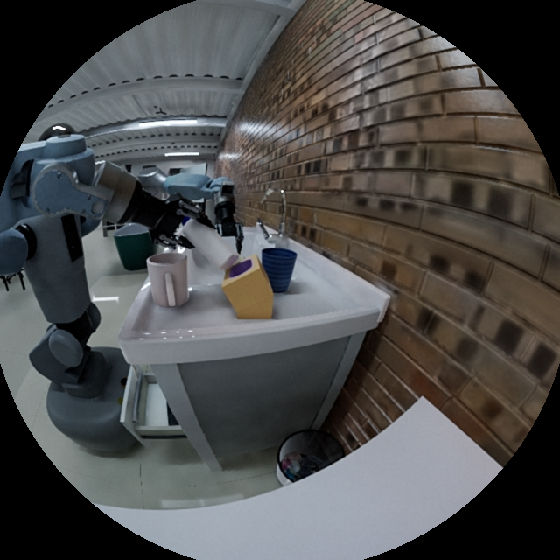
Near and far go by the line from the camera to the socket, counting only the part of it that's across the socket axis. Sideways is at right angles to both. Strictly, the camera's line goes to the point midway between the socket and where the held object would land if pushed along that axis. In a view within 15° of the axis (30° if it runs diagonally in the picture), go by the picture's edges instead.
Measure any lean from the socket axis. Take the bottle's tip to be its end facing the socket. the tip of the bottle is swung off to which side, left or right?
right

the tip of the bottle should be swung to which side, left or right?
left

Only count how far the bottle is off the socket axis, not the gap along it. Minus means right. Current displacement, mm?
12.8 mm

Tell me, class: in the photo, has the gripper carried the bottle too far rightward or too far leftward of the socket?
It has carried it too far leftward.

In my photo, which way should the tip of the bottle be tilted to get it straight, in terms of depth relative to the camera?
Away from the camera
